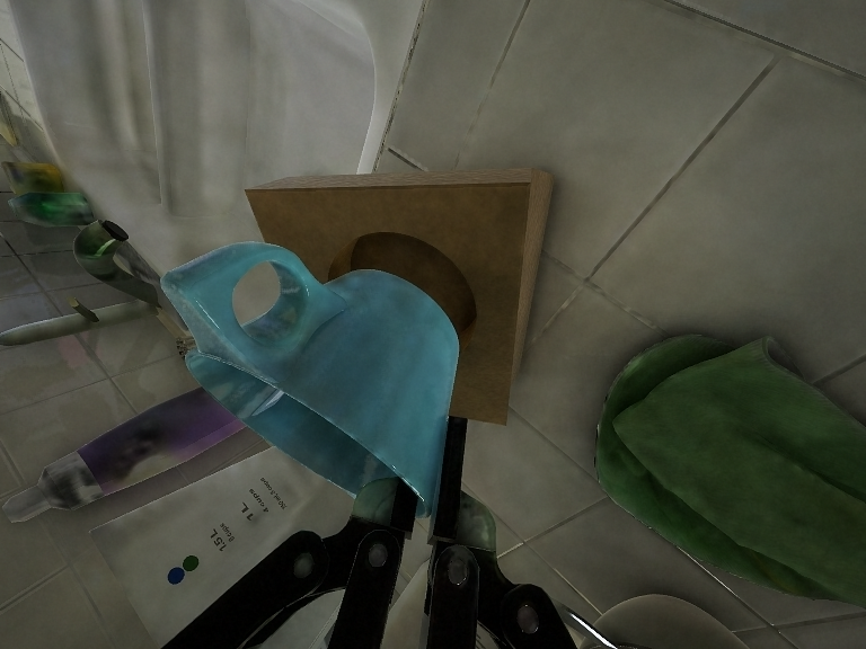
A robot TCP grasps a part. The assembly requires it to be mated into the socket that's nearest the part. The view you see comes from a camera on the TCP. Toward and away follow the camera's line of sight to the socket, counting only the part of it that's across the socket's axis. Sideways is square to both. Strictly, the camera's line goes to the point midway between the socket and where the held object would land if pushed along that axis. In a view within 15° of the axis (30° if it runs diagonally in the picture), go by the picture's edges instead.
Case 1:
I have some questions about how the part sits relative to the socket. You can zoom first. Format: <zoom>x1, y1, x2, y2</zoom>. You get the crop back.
<zoom>220, 170, 560, 510</zoom>
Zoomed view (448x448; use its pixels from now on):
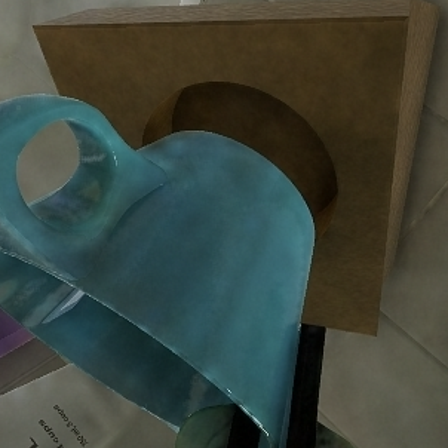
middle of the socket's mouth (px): [235, 184]
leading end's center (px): [231, 206]
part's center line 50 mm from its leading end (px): [146, 320]
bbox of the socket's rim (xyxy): [141, 81, 337, 261]
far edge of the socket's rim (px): [198, 242]
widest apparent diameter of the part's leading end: 184 px
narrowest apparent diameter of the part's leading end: 105 px
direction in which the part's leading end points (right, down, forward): [0.42, -0.66, 0.62]
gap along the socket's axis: 12 mm
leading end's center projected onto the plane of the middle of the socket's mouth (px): [242, 188]
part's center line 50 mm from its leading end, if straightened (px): [166, 311]
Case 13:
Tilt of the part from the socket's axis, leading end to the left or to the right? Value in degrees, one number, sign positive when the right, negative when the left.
3.7
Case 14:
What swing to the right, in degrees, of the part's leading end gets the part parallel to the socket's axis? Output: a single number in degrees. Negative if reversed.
-3.7
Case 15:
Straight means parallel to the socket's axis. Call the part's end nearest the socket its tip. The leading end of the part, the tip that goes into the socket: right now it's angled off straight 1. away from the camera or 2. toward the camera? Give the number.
2
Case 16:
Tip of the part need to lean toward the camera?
No
